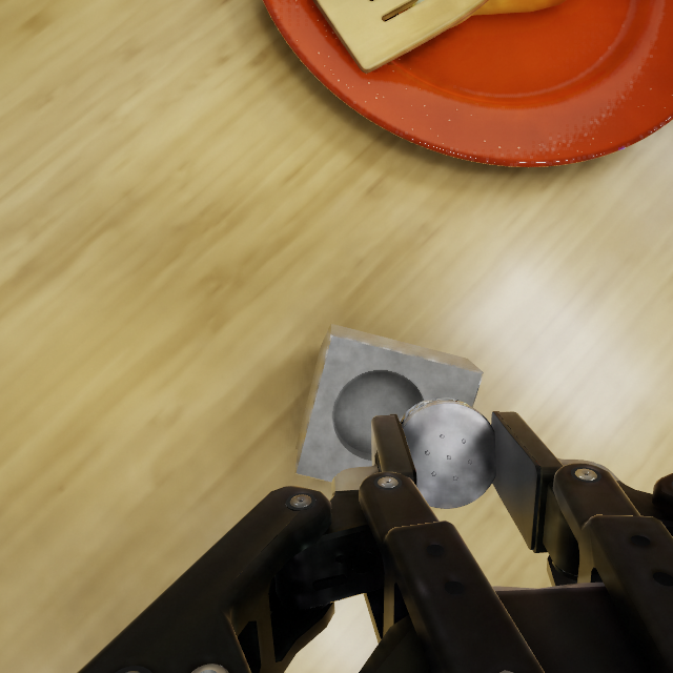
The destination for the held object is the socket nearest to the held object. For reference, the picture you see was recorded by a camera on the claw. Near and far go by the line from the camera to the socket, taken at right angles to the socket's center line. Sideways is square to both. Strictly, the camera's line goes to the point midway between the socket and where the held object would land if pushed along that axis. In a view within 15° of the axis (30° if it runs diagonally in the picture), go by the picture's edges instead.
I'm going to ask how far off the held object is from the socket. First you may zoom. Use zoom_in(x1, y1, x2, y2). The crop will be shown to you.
zoom_in(290, 280, 630, 620)
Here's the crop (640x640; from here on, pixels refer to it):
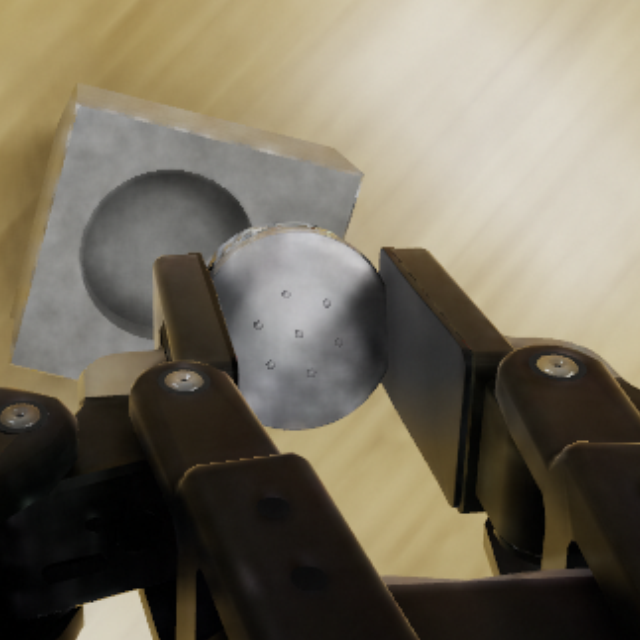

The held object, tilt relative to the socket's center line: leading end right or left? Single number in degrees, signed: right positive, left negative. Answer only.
-4

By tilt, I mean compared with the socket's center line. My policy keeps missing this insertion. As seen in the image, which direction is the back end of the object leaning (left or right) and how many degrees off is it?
Right, 4 degrees

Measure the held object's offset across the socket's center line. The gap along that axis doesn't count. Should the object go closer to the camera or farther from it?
Closer

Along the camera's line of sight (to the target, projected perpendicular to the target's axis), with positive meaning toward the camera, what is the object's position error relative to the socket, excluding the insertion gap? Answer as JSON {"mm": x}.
{"mm": -6.2}

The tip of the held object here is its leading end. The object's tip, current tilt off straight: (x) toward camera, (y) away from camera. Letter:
y

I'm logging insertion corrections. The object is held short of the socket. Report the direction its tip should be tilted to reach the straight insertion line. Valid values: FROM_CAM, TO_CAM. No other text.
TO_CAM

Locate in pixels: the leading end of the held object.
(284, 318)

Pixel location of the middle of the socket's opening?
(168, 256)

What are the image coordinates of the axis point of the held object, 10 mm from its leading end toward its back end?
(298, 332)

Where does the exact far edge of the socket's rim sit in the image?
(200, 334)

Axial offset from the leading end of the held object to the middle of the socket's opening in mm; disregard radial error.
31.4 mm

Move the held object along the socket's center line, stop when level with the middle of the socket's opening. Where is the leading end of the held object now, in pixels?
(252, 257)

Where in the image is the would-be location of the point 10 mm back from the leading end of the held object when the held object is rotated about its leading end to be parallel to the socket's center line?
(297, 342)

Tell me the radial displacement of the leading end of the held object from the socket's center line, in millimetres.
15.6 mm
